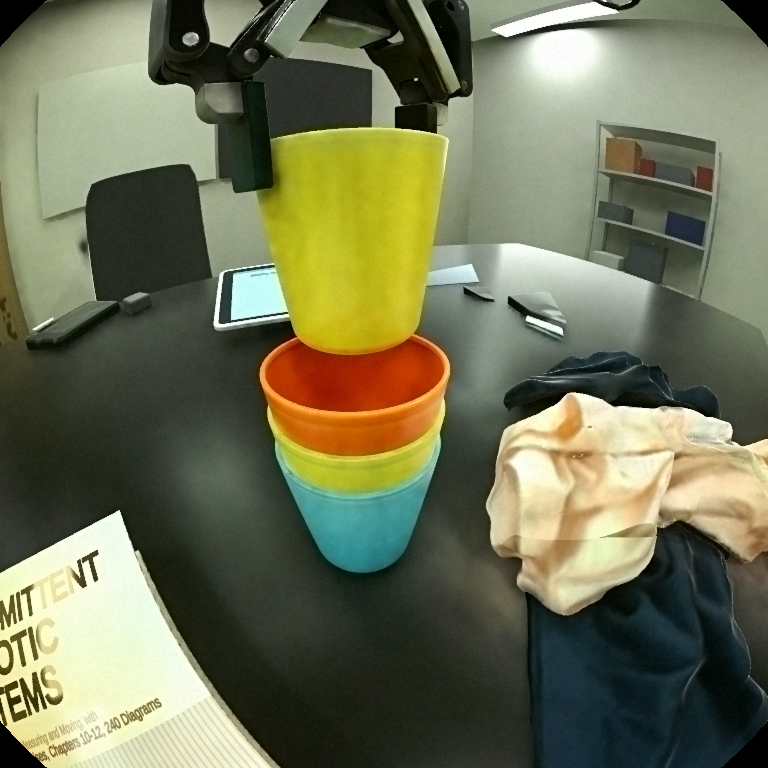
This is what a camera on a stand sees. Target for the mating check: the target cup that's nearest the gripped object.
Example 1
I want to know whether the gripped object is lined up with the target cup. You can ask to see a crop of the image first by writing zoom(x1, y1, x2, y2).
zoom(140, 0, 590, 450)
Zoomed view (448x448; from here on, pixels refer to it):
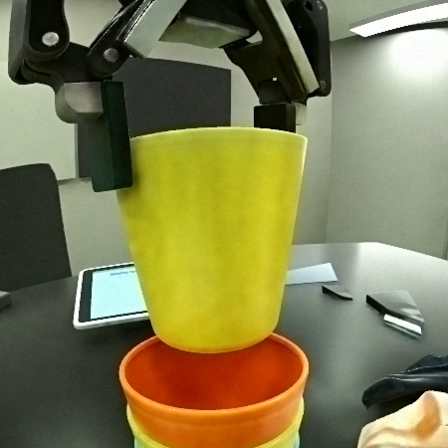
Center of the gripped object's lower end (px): (215, 328)
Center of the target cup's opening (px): (213, 358)
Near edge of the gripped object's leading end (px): (216, 356)
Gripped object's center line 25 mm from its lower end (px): (212, 276)
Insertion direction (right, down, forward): [-0.01, 0.86, 0.51]
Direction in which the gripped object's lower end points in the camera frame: [0.02, 0.83, 0.56]
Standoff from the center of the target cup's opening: 4 mm
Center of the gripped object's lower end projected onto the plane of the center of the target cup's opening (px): (215, 336)

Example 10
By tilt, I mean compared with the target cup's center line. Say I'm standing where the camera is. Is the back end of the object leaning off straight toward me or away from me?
Toward

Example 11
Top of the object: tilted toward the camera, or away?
Toward

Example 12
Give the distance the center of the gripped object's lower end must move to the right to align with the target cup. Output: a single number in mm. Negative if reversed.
-1

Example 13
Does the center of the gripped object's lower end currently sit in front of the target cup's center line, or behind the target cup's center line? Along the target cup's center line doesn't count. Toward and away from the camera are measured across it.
Behind

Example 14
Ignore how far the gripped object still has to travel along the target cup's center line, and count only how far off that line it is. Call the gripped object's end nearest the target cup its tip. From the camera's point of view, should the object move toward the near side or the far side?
Toward the near side.

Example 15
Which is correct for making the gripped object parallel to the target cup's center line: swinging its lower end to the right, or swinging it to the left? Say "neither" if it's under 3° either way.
neither

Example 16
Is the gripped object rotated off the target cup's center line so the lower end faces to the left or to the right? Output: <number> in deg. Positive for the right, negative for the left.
2
